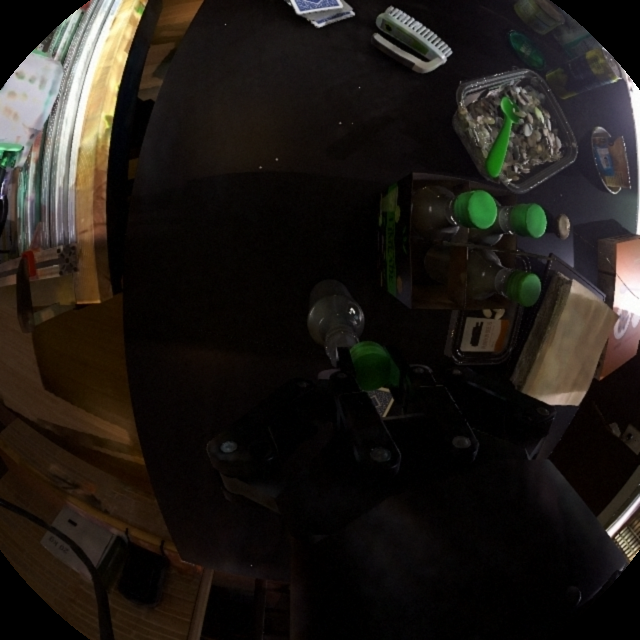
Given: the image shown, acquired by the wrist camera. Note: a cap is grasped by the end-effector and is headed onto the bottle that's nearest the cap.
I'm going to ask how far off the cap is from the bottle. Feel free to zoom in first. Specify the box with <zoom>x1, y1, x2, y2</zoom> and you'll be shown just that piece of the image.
<zoom>290, 310, 410, 430</zoom>
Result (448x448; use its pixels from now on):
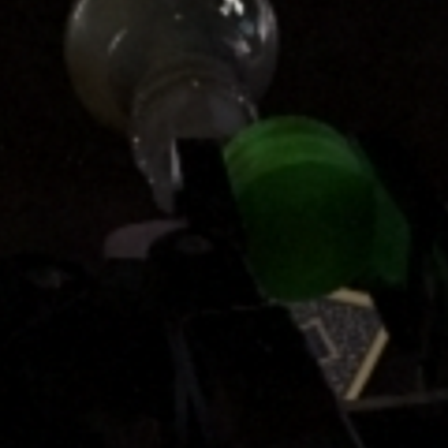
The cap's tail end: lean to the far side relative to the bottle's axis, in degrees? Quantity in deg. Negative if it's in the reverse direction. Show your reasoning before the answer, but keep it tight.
Leading end at x=283, y=184
10 mm back along its center line: x=295, y=212
If it were straight, that would be at x=295, y=212
The difference has a component of 0.3 px to the near side
At about 5.44 px/mm, that's 0.3 / 5.44 = 0.1 mm
Its tail end leans asin(0.1 / 10) = 1° that way, so its leading end points to the far side
Answer: -1
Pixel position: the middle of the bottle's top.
x=205, y=174
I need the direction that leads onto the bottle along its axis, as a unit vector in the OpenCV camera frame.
[-0.03, -0.31, 0.95]
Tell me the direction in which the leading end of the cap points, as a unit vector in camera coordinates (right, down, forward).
[-0.02, -0.31, 0.95]
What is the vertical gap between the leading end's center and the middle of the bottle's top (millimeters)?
7.6
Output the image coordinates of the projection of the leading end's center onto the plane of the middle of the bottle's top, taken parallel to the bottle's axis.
x=275, y=165
